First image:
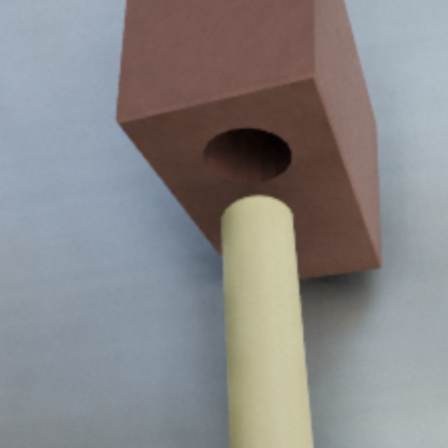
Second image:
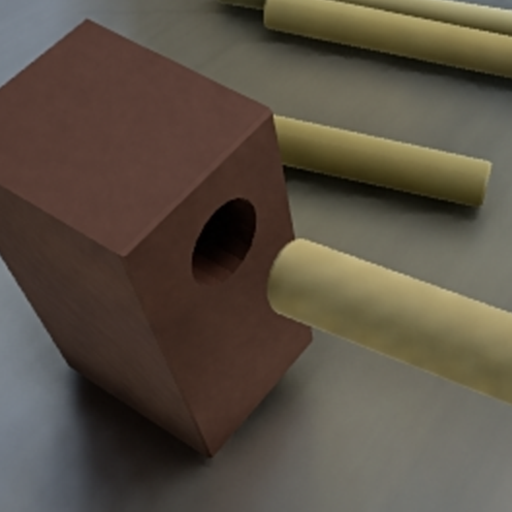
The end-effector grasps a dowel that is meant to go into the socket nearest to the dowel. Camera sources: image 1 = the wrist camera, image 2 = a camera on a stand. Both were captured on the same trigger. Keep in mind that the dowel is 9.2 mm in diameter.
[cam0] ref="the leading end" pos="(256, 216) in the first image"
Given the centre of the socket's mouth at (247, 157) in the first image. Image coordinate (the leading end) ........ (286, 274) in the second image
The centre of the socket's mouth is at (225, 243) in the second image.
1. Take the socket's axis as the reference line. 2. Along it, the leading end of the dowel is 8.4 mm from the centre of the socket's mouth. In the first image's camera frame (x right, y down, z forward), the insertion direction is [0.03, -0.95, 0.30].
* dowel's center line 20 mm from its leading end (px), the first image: (265, 354)
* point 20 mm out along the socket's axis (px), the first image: (244, 296)
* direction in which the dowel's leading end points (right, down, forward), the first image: [-0.04, -0.91, 0.41]
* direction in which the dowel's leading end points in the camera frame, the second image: [-0.87, -0.35, 0.34]
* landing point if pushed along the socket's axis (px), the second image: (232, 244)
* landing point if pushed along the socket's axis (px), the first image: (257, 161)

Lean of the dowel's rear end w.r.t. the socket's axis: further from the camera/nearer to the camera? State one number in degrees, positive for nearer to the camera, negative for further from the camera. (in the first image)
7

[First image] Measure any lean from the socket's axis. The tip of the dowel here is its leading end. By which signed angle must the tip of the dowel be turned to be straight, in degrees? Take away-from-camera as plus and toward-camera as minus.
-7°

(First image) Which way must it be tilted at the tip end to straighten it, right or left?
right

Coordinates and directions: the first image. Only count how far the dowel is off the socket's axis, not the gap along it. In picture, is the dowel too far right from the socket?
Yes

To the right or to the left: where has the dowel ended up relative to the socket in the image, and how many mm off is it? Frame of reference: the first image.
To the right, 1.3 mm

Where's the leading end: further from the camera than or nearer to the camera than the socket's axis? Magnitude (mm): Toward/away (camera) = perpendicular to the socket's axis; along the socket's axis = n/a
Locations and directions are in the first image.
0.8 mm further

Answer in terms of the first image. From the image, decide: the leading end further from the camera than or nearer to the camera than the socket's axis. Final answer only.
further
